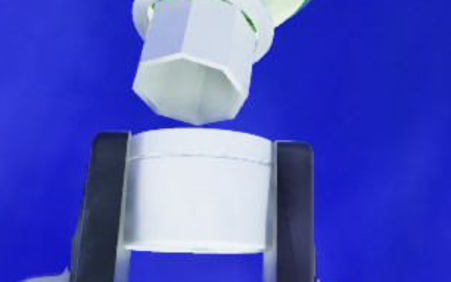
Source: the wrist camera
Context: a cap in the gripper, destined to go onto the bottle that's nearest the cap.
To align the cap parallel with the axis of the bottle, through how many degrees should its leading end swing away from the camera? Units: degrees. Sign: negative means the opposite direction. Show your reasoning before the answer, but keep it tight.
If it were straight, the cap would be seen about 58° from end-on
It's seen about 78° from end-on
Its rear end leans 78 - 58 = 20° farther from the camera, so its leading end points closer to the camera
Final answer: 20
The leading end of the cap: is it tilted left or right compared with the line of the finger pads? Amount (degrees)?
1° left
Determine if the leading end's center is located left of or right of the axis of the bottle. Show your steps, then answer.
Leading end at (203, 144), bottle at (189, 91)
Gap along the axis ≈ 12.6 mm
Pushed straight on, it lands at (212, 94)
Its miss has a component of 22.5 px right
Scale that way ≈ 4.77 px/mm
Offset = 22.5 / 4.77 = 4.7 mm
Final answer: right
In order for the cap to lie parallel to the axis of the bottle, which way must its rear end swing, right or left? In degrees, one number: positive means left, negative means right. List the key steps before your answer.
Leading end at (203, 144)
20 mm back along its center line: (199, 246)
If it were straight, that would be at (187, 236)
The difference has a component of 14.5 px right
At about 5.34 px/mm, that's 14.5 / 5.34 = 2.7 mm
Its rear end leans asin(2.7 / 20) = 8° that way, so its leading end points left
Final answer: 8
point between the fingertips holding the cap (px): (203, 150)
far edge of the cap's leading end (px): (196, 158)
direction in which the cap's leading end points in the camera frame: [0.02, -0.98, 0.22]
